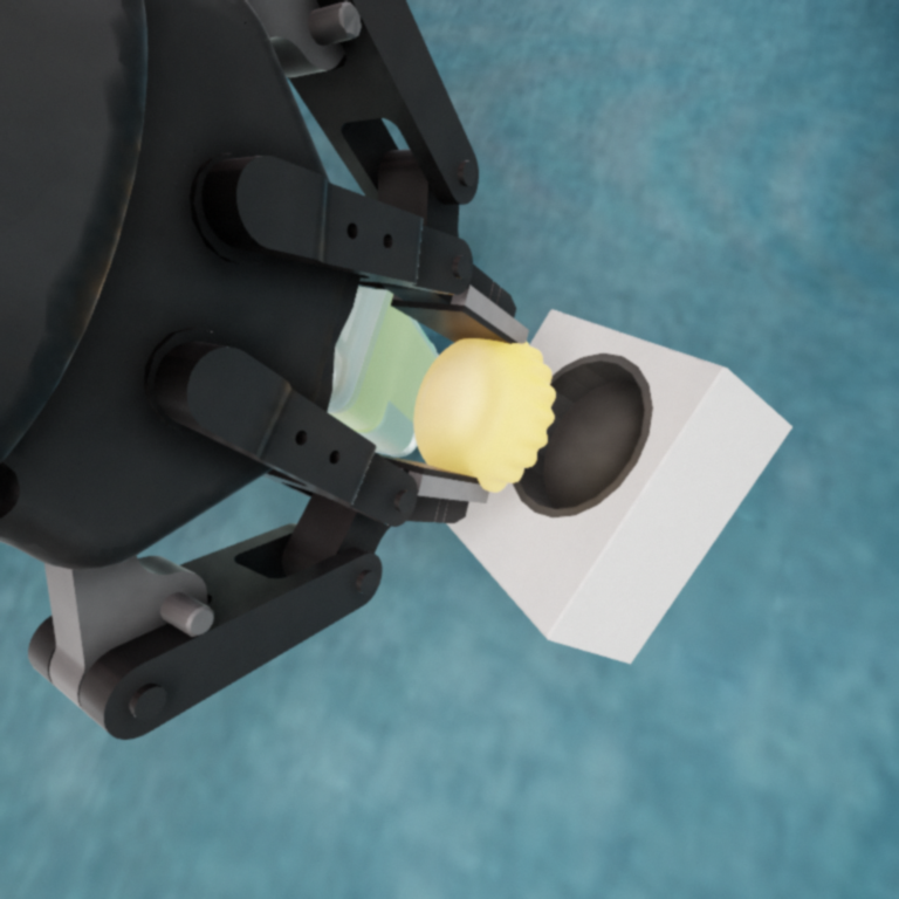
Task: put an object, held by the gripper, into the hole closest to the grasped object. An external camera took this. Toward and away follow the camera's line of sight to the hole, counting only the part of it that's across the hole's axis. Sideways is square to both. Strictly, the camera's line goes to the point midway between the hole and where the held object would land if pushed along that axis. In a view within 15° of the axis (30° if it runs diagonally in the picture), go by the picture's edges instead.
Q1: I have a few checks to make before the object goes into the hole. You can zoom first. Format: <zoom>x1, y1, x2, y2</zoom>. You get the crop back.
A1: <zoom>370, 280, 720, 630</zoom>
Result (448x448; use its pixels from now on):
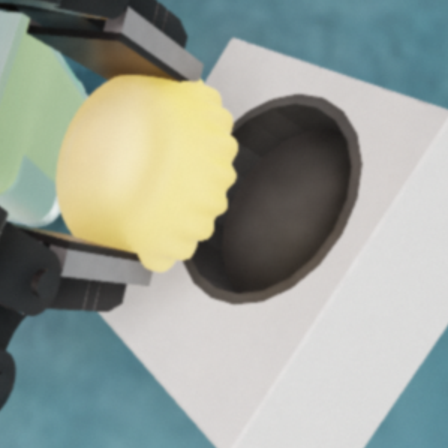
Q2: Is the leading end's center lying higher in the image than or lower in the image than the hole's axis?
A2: lower
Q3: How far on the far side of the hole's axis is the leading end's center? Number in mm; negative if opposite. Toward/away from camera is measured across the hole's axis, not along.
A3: +8.7
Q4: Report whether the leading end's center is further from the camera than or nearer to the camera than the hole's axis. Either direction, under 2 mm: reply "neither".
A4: further
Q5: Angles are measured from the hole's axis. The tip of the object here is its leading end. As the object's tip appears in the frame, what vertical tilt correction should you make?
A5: Tip tilted down
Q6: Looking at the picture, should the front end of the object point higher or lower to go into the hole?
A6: lower
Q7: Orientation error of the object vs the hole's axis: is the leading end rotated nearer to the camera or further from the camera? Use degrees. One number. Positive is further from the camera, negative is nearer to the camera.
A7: +8
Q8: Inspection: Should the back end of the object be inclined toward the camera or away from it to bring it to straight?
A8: The back end should be inclined 8° away from the camera.
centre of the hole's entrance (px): (261, 196)
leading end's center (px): (165, 176)
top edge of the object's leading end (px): (207, 86)
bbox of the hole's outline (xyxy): [186, 104, 350, 292]
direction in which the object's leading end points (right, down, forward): [0.74, 0.20, 0.64]
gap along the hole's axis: 20.4 mm
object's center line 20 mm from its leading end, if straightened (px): (100, 140)
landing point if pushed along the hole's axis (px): (224, 209)
